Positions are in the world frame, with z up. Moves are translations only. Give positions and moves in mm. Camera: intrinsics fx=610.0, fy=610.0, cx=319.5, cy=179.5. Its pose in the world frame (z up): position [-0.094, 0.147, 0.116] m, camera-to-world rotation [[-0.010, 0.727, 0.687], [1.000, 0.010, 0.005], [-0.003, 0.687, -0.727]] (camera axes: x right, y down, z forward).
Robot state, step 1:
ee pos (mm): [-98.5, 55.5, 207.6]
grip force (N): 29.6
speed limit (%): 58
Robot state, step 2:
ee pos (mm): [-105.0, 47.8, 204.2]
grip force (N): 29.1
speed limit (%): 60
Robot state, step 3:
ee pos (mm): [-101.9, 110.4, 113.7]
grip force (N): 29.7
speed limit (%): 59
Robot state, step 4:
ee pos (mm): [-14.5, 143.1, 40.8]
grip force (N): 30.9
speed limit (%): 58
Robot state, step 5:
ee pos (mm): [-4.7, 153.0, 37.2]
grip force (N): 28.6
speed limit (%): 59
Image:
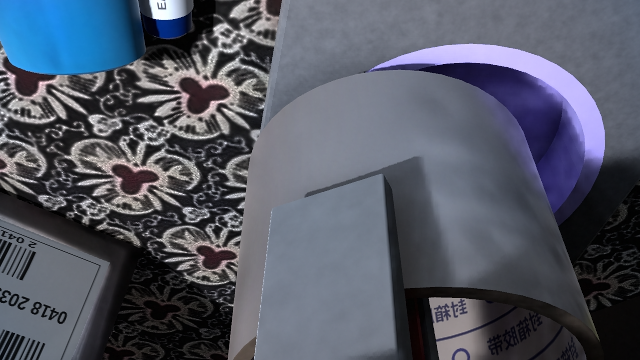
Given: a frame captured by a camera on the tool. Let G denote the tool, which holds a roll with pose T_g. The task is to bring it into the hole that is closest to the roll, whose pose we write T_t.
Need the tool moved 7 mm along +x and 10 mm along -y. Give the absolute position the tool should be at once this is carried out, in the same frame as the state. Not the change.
[2.3, 143.0, 37.2]
